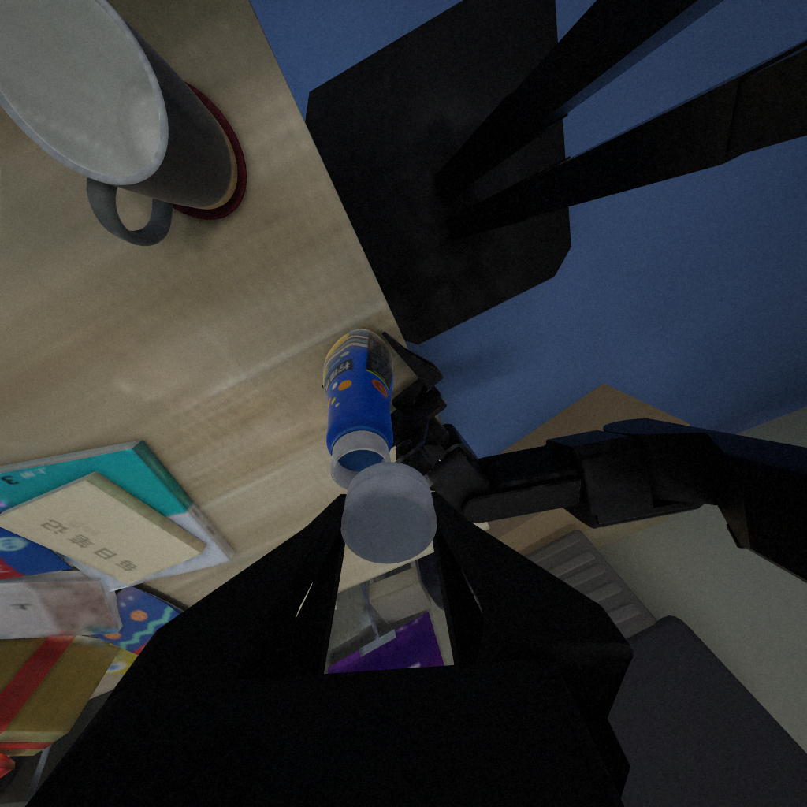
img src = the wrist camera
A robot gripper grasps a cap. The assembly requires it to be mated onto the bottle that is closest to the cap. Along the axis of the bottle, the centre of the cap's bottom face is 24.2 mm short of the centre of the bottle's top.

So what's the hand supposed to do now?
Swing the cap's rear end 6 degrees to the right and 10 degrees away from the viewer, pivoting on its leading end. Shift the cap 13.4 mm to the left and 3.2 mm away from the viewer. Then slide it straight on.
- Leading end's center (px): x=389, y=497
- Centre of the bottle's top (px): x=361, y=470
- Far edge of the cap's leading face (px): x=390, y=529
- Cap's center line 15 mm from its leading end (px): x=389, y=521
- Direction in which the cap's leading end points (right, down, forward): [-0.06, -0.33, 0.94]
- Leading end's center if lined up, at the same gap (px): x=362, y=505
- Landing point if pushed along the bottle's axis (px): x=384, y=463
